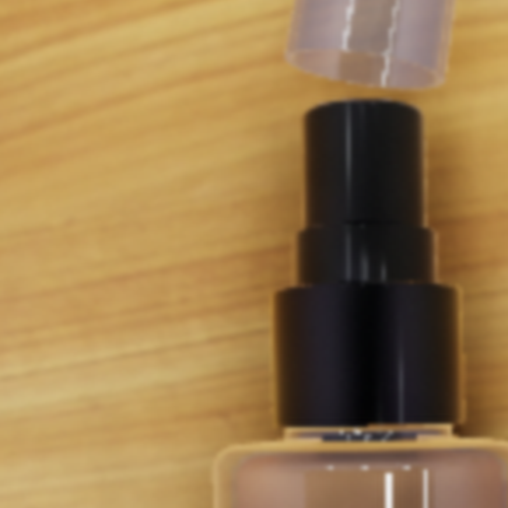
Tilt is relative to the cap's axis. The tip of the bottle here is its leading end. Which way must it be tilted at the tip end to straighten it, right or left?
right
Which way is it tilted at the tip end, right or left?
left
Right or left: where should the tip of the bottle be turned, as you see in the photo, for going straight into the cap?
right
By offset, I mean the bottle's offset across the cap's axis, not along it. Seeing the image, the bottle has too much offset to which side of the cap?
The right
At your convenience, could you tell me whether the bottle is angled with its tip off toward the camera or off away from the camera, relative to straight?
Away
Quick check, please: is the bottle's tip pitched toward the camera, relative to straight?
No
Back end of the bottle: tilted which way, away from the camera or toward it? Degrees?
Toward the camera, 4.1°
